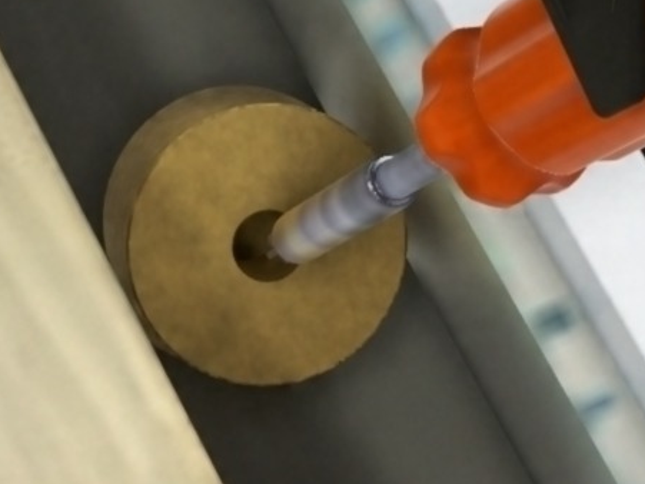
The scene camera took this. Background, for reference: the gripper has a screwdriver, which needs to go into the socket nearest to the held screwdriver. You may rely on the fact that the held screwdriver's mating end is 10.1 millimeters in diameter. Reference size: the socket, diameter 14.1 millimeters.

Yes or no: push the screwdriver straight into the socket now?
No. Tilt the screwdriver's tail end 11° left and 20° down in the image, pivoting on its leading end. Then guide it straight in.
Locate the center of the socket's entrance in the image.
(268, 246)
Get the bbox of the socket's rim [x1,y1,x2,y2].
[232, 209, 304, 282]
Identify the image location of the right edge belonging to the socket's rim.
(304, 245)
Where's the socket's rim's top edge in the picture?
(268, 209)
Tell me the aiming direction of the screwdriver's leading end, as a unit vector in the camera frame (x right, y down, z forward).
[-0.34, 0.20, 0.92]
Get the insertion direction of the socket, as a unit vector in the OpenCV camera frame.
[-0.17, -0.14, 0.97]
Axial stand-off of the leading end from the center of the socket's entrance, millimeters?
Can't tell exactly when looking along the axis: probably 0 to 40 mm. A side view would settle it.
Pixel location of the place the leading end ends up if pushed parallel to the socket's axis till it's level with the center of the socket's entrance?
(266, 247)
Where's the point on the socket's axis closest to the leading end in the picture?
(273, 250)
